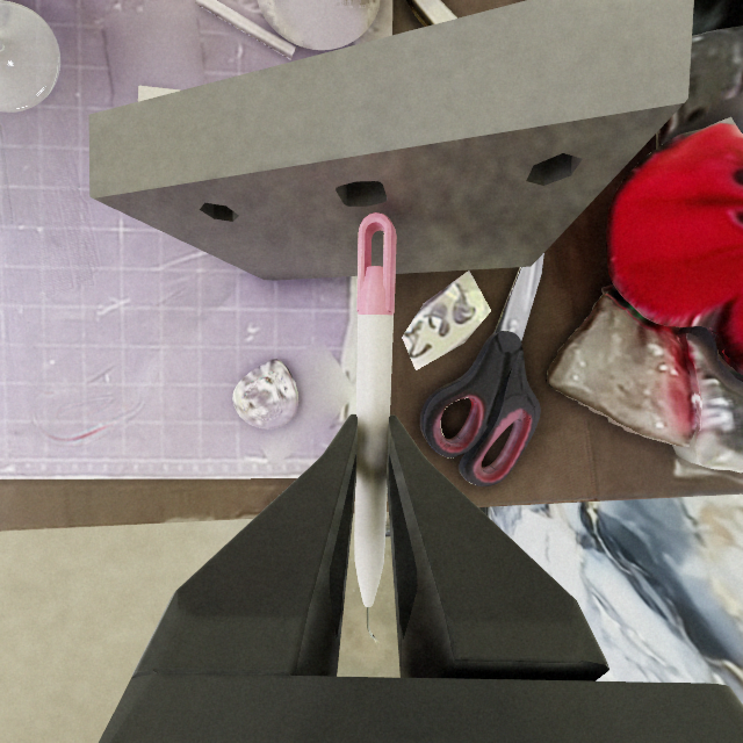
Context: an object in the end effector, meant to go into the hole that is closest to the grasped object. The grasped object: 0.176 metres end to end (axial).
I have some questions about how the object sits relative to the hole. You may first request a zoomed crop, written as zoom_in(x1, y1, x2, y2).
zoom_in(280, 160, 480, 360)
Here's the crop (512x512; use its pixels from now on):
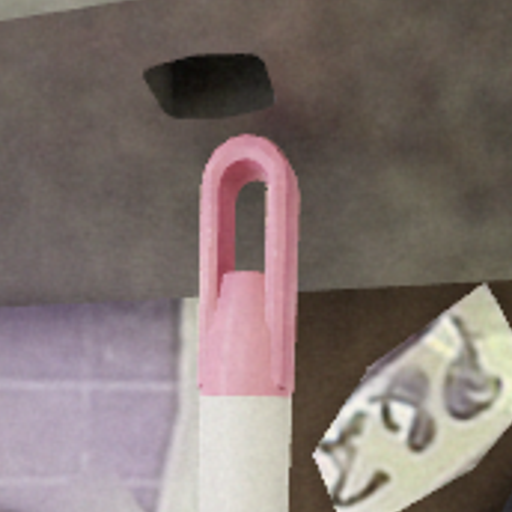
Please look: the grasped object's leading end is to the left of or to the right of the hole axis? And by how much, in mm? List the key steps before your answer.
Leading end at (252, 142), hole at (211, 88)
Gap along the axis ≈ 3.2 mm
Pushed straight in, it lands at (252, 117)
Its miss has a component of 42.4 px to the right
Scale that way ≈ 7.84 px/mm
Offset = 42.4 / 7.84 = 5.4 mm
Final answer: 5.4 mm right
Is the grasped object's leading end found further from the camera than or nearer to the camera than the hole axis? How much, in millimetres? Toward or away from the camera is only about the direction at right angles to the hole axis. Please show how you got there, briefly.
Leading end at (252, 142), hole at (211, 88)
Gap along the axis ≈ 3.2 mm
Pushed straight in, it lands at (252, 117)
Its miss has a component of 27.6 px further from the camera
Scale that way ≈ 4.54 px/mm
Offset = 27.6 / 4.54 = 6.1 mm
Final answer: 6.1 mm further
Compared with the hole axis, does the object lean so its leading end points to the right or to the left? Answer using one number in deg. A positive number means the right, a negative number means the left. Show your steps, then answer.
Leading end at (252, 142)
30 mm back along its center line: (246, 375)
If it were straight, that would be at (247, 371)
The difference has a component of 0.3 px to the right
At about 7.33 px/mm, that's 0.3 / 7.33 = 0.0 mm
Its back end leans asin(0.0 / 30) = 0° that way
Final answer: 0
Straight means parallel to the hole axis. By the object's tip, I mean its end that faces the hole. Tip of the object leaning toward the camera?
Yes
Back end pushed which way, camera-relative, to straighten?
Toward the camera.
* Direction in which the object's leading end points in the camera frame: [0.02, -0.98, -0.17]
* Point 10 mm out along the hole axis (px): (209, 171)
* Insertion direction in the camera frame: [0.02, -1.00, -0.03]
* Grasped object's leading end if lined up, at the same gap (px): (210, 115)
